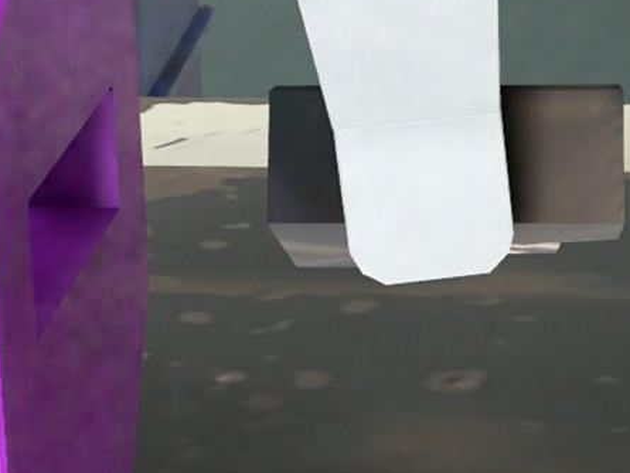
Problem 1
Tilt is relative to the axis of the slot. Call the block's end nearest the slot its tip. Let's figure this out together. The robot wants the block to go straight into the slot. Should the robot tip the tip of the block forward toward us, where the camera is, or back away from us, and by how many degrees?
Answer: Back away from us, 3 degrees.
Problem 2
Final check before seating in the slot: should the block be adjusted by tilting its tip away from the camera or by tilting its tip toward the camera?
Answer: It should be adjusted by tilting its tip 3° away from the camera.
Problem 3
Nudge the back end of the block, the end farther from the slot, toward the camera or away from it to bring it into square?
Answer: Toward the camera
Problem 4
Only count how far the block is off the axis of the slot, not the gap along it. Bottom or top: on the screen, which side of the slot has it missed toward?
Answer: top
